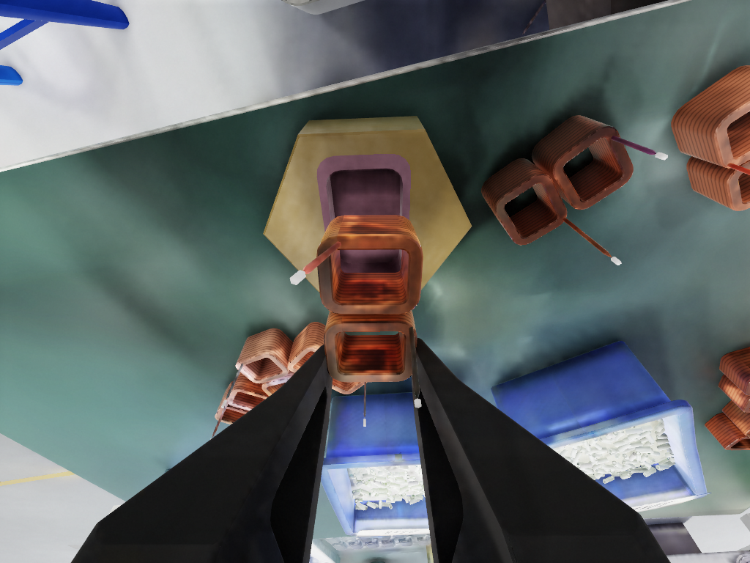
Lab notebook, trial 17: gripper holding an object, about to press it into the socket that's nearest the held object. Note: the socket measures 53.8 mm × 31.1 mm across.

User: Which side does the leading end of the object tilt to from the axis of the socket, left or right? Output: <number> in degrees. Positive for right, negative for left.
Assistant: +1

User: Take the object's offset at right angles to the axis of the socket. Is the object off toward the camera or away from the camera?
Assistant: away from the camera

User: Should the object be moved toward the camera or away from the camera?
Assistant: toward the camera

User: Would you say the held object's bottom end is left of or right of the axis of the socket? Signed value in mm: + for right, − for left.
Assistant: +2.0

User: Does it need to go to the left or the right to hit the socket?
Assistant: left

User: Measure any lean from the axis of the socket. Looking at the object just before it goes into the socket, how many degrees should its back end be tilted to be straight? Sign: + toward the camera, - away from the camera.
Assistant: -11°

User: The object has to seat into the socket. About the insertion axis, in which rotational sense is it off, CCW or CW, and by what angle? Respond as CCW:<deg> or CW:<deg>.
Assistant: CW:2

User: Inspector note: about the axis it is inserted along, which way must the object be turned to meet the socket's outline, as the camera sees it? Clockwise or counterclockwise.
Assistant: counterclockwise

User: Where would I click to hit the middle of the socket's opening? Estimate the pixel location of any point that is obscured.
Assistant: (366, 230)

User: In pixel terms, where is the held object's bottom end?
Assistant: (371, 285)

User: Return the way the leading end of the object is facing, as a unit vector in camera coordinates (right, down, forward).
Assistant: [0.00, -0.45, 0.90]

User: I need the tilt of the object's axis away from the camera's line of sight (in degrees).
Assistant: 27

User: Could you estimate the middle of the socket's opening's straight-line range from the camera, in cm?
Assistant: 14.1 cm

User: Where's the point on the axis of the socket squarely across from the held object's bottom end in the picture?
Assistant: (365, 274)

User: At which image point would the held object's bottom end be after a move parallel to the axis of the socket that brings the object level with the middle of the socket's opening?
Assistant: (371, 240)

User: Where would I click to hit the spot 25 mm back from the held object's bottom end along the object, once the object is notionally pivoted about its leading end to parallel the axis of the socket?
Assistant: (370, 335)
